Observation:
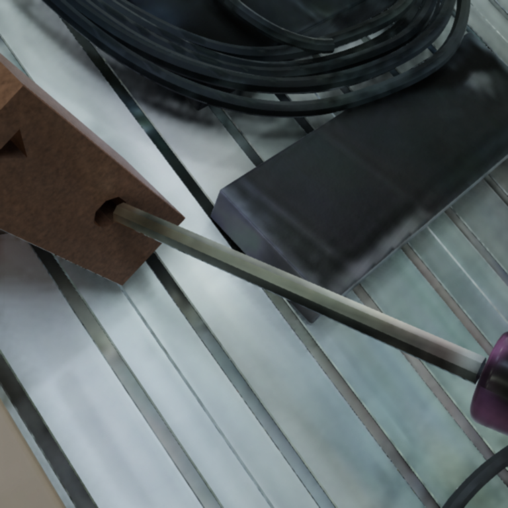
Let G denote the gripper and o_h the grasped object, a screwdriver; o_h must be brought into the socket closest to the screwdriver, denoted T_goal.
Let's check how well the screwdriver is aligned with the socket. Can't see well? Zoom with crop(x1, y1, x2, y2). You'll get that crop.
crop(70, 150, 230, 310)
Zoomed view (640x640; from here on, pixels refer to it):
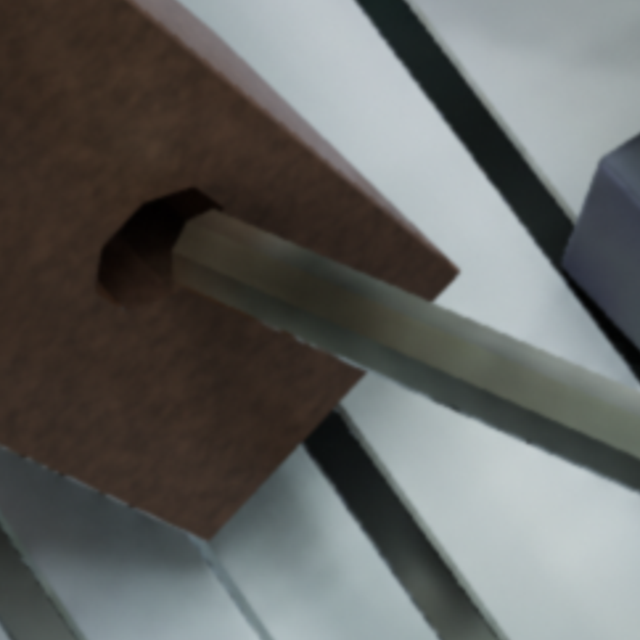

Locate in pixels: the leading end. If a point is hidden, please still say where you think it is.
(202, 251)

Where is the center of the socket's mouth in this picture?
(159, 249)

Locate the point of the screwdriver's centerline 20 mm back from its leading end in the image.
(424, 348)

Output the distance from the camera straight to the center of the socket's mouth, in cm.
18.1 cm

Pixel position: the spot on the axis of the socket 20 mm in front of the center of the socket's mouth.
(336, 433)

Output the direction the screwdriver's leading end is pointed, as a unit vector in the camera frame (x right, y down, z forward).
[-0.81, -0.34, 0.48]

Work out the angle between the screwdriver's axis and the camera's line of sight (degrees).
49.3

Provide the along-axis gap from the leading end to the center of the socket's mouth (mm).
4

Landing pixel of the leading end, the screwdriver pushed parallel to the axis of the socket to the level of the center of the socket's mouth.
(172, 219)

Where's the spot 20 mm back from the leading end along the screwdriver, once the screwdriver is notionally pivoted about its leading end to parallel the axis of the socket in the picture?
(384, 437)

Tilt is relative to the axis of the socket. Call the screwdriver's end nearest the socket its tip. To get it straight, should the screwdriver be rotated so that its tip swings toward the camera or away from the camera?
Toward the camera

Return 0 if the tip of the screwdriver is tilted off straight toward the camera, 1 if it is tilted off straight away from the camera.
1

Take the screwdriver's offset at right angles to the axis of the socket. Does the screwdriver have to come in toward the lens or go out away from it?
out

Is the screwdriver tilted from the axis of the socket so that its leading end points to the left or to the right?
left

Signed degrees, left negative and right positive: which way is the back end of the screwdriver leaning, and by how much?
+16.8°
